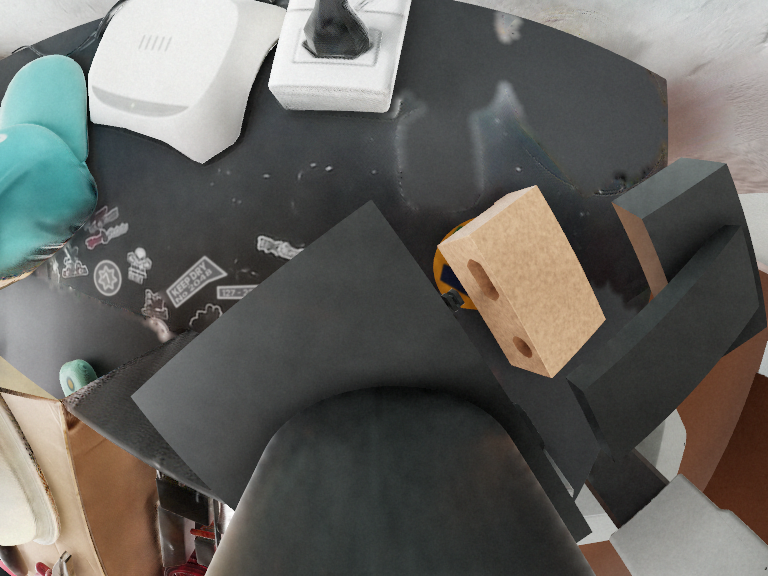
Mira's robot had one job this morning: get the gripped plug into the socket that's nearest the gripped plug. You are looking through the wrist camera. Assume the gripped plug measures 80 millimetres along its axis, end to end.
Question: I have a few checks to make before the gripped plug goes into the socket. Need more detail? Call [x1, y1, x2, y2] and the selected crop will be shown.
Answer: [420, 230, 520, 330]
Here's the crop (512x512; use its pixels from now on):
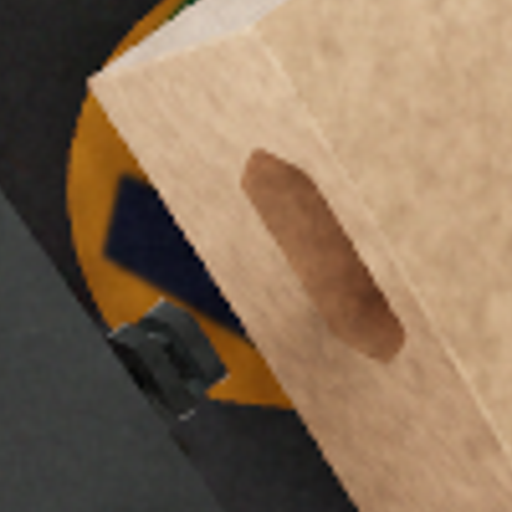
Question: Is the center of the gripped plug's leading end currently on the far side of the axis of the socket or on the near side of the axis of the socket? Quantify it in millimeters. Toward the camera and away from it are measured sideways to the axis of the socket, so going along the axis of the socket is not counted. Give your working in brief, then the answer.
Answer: Leading end at (190, 341), socket at (322, 258)
Gap along the axis ≈ 15.8 mm
Pushed straight in, it lands at (305, 249)
Its miss has a component of 8.1 px to the far side
Scale that way ≈ 4.1 px/mm
Offset = 8.1 / 4.1 = 2.0 mm
=> Far side, 2.0 mm
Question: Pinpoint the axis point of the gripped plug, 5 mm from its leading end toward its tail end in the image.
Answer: (152, 372)
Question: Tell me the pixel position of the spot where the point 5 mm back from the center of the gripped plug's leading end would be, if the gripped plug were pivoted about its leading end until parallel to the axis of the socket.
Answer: (151, 372)
